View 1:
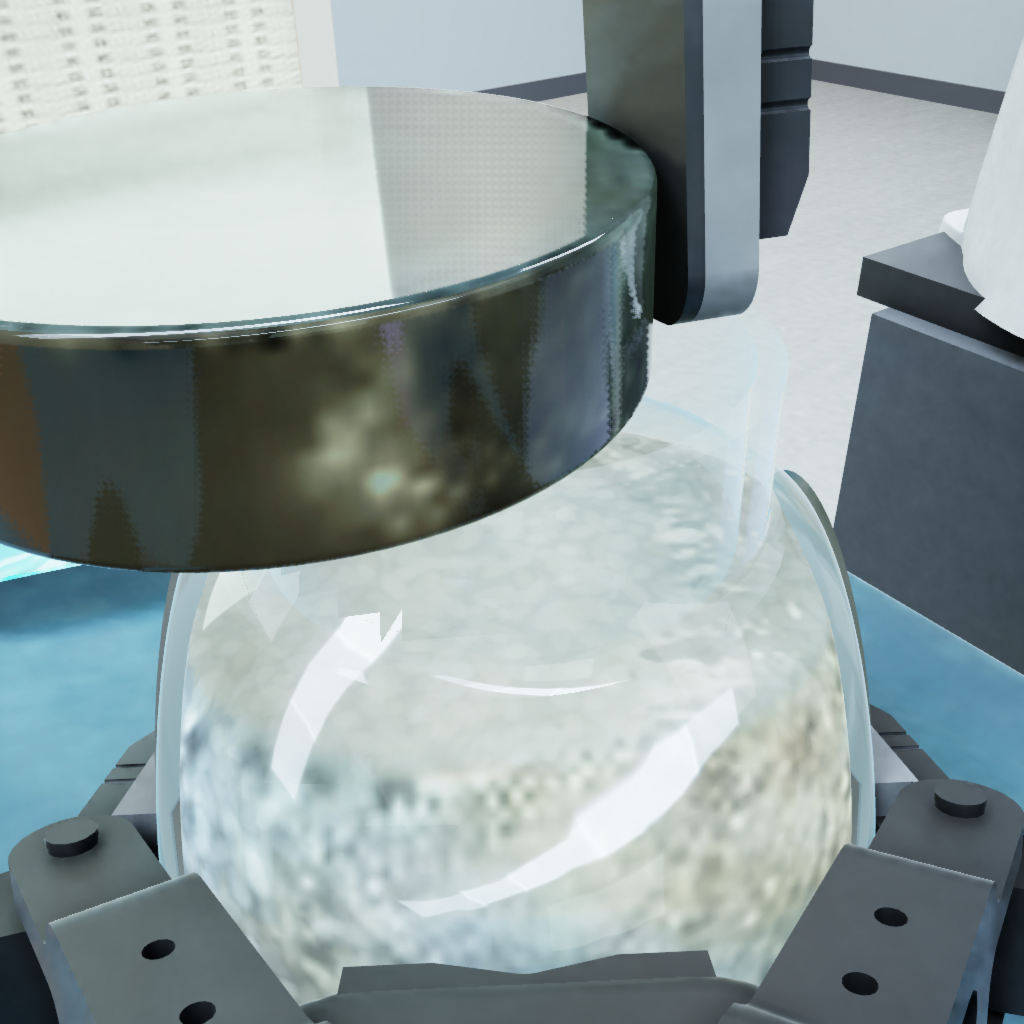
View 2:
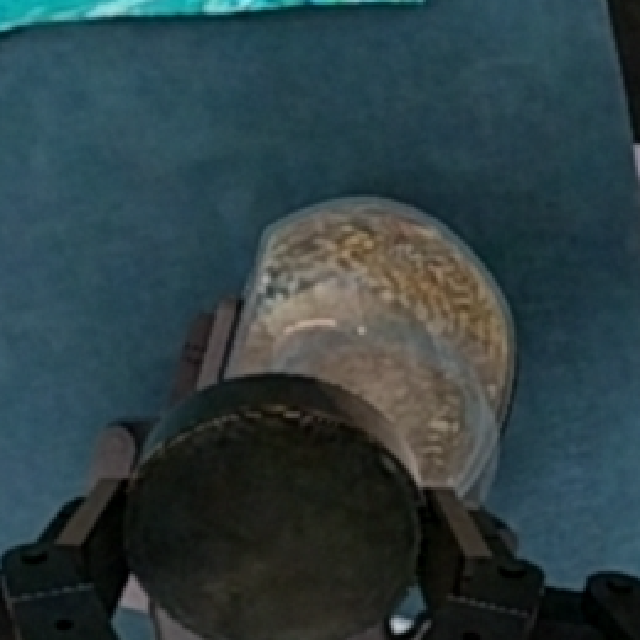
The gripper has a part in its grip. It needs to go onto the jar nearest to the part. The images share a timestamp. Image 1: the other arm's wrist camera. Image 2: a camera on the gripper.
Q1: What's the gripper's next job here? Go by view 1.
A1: Shift the part 19.8 mm right and 11.5 mm away from the camera. Then push it straight on.
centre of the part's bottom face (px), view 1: (293, 361)
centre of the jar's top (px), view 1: (495, 344)
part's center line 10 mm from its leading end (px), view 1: (276, 256)
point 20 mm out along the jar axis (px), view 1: (489, 148)
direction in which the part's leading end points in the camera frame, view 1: [0.03, 0.83, 0.56]
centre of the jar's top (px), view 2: (371, 464)
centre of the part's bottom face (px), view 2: (276, 502)
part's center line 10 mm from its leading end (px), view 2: (275, 528)
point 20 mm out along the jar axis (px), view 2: (381, 514)
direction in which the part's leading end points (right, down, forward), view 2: [-0.01, -0.47, 0.88]
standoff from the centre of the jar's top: 4.8 mm
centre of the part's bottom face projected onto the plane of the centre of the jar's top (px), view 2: (277, 491)
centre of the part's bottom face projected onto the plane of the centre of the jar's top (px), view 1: (299, 408)
